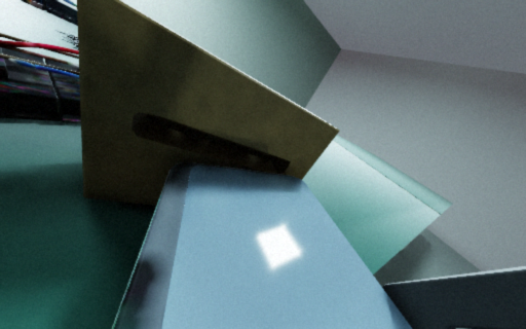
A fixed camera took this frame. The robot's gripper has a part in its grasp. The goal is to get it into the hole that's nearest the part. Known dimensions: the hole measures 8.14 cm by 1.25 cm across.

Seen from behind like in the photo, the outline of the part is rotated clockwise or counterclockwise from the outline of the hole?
counterclockwise
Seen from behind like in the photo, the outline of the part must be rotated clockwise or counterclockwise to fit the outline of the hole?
clockwise
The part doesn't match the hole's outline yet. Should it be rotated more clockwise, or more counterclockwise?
It should be rotated more clockwise.
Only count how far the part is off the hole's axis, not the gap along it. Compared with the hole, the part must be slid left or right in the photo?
Left
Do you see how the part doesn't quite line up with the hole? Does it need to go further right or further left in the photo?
It needs to go further left.
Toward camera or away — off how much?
17.3 mm away from the camera.
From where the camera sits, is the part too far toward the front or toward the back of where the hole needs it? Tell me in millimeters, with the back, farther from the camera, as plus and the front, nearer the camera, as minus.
+17.3 mm
